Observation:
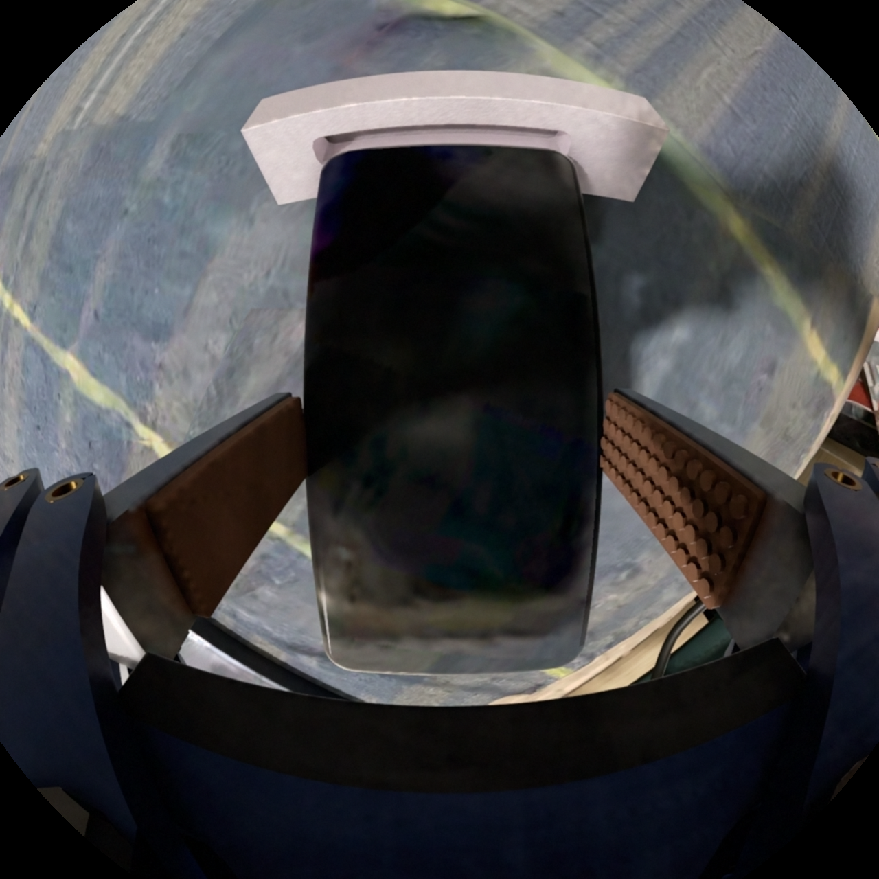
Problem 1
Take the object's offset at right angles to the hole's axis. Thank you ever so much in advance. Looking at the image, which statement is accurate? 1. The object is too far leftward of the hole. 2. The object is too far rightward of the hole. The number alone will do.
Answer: 2

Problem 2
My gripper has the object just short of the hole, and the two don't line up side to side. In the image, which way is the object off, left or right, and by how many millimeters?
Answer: Right, 2 mm

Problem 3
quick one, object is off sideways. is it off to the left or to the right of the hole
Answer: to the right

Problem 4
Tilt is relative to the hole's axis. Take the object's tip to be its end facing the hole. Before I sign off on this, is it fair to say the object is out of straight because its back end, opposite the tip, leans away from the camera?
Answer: Yes

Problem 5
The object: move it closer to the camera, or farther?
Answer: Closer

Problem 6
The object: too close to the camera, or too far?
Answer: Too far
